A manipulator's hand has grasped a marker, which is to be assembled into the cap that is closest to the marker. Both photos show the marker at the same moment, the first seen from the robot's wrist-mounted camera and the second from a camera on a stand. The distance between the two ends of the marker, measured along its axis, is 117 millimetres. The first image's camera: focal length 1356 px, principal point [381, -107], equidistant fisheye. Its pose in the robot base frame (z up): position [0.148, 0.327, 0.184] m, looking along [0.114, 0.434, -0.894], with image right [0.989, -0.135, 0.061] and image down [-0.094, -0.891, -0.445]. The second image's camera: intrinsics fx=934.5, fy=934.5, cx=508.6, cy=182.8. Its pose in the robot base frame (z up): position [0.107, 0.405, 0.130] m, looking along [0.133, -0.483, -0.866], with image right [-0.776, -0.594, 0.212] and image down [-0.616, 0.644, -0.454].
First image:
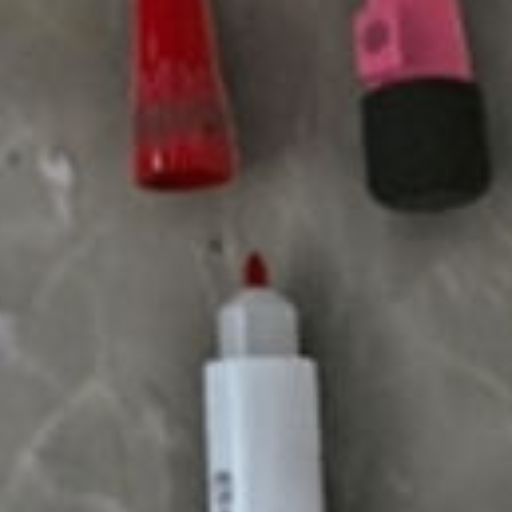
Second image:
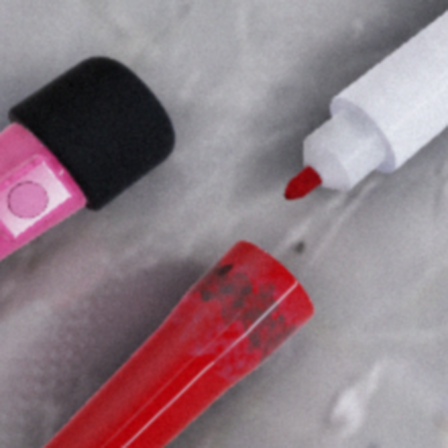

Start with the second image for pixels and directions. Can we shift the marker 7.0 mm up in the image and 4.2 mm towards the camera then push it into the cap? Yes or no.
No. That move goes the wrong way. Tilt the marker's back end 4° up in the image, pivoting on its leading end. Shift the marker 7.0 mm down in the image and 4.2 mm towards the camera. Then push it straight in.
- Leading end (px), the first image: [254, 250]
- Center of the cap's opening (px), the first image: [185, 180]
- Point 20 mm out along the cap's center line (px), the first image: [200, 329]
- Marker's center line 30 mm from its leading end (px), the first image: [265, 479]
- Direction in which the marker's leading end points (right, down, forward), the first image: [-0.07, -0.89, 0.45]
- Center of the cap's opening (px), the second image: [276, 278]
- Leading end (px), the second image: [285, 198]
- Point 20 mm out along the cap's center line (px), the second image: [376, 180]
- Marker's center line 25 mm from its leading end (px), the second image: [409, 98]
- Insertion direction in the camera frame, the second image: [-0.59, 0.64, -0.48]
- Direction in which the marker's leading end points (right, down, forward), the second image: [-0.65, 0.60, -0.46]
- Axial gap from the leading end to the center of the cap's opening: 10.0 mm
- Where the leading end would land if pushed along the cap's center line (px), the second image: [232, 246]
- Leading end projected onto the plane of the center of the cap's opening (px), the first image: [246, 177]
